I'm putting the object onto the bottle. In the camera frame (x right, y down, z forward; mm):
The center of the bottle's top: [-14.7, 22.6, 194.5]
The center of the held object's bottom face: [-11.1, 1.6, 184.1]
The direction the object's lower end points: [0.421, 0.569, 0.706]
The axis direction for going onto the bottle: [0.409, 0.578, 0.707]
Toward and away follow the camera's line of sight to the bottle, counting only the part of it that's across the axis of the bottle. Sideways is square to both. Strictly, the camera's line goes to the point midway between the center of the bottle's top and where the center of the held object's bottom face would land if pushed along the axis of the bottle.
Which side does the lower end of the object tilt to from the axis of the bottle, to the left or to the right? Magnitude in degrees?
1° right

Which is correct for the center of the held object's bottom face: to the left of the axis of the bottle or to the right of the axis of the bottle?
right

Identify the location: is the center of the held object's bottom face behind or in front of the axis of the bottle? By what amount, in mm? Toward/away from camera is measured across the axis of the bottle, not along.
1 mm behind
